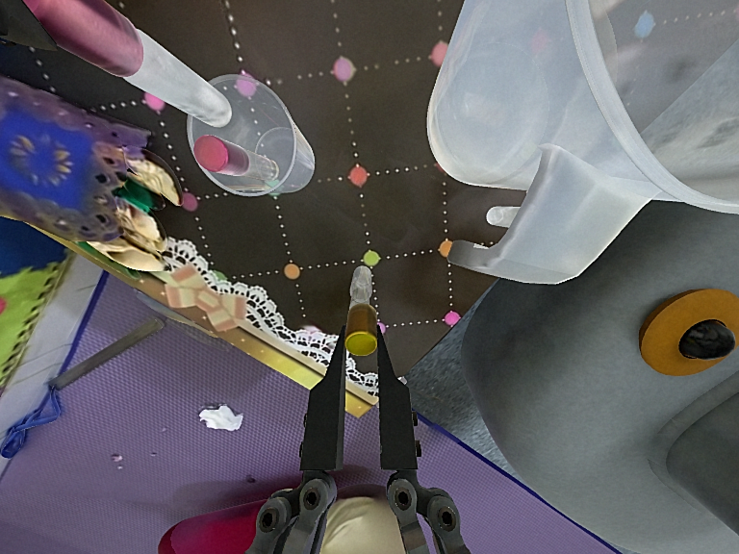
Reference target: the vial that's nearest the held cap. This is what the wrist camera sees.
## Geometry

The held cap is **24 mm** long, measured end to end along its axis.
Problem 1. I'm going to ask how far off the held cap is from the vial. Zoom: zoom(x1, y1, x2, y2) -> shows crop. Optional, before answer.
zoom(320, 270, 420, 370)
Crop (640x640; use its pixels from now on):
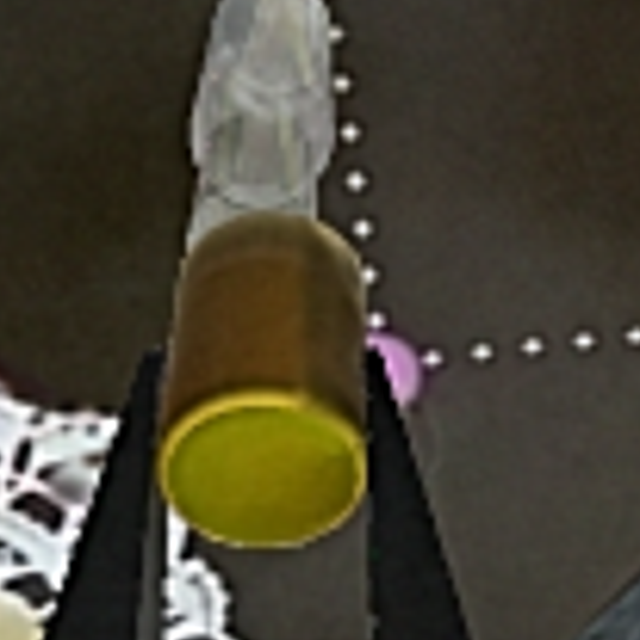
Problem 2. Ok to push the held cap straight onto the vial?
No. Tilt the held cap's tail end 12° toward the viewer, pivoting on its leading end. Move the held cap 2.0 mm to the left. Then guide it straight on.
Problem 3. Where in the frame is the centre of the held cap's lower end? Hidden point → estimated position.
x=271, y=286
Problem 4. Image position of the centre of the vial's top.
x=252, y=242
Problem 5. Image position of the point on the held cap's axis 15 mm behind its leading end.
x=266, y=400
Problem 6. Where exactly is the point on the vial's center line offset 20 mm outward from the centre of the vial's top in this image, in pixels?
x=245, y=341
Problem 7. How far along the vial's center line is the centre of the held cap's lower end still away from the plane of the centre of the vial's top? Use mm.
10.3 mm
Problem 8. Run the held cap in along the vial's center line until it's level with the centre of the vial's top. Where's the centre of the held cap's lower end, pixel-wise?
x=273, y=238
